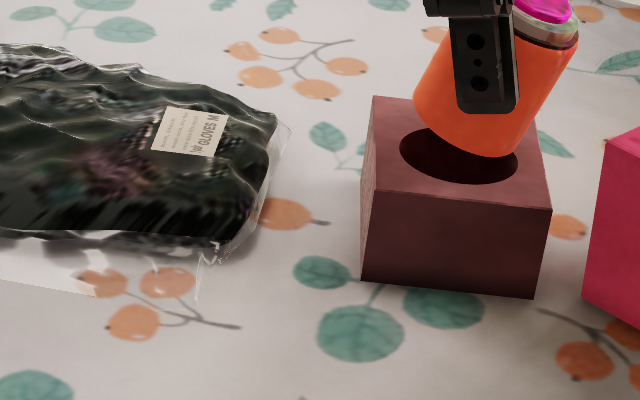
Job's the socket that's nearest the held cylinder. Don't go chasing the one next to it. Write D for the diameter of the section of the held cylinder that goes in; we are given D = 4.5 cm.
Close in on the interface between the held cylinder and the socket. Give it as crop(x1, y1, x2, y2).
crop(270, 0, 580, 310)
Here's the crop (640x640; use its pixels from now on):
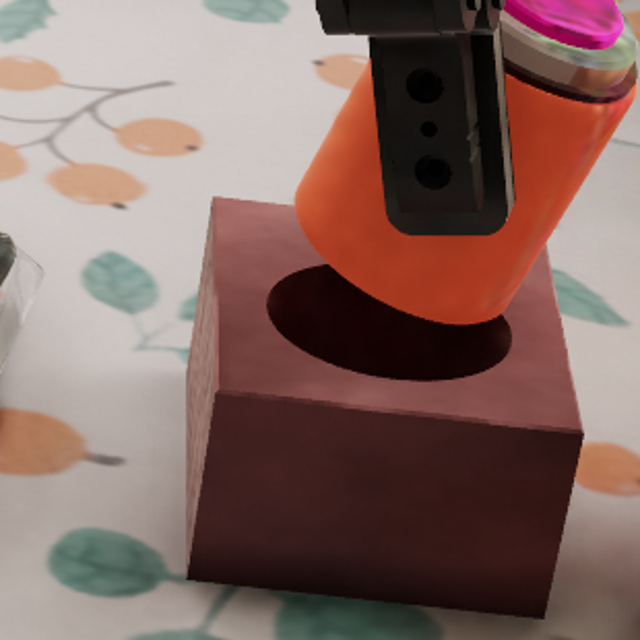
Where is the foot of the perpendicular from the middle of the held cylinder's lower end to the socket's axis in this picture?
[397, 276]
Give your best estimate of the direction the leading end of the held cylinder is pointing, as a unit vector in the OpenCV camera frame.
[-0.41, 0.74, 0.53]
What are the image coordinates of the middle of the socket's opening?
[389, 320]
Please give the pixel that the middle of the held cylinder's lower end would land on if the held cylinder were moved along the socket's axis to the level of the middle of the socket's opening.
[391, 293]
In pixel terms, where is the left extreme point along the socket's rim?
[267, 298]
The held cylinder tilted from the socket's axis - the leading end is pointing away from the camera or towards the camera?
Away
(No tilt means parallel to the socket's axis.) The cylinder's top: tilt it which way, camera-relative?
Away from the camera.
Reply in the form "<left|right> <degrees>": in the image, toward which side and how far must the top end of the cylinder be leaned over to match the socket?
left 18
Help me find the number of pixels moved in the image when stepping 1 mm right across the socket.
5.4
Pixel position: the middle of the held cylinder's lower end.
[399, 250]
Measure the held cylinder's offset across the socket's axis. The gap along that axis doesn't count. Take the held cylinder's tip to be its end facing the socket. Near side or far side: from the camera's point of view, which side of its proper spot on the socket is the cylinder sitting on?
Far side
